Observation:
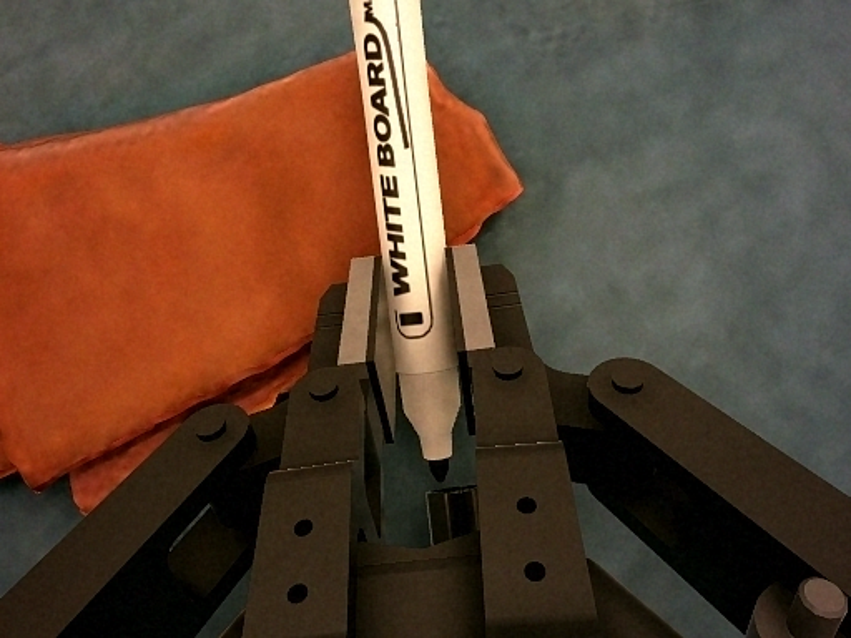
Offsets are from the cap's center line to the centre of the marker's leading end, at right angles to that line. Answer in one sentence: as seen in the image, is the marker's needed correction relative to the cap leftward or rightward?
Its needed correction is rightward.
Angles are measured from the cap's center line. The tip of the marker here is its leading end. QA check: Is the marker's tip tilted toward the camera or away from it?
The tip is tilted 16° away from the camera.
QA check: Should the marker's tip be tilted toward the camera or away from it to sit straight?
The tip should be tilted 16° toward the camera.
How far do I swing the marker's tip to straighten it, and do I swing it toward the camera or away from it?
16°, toward the camera
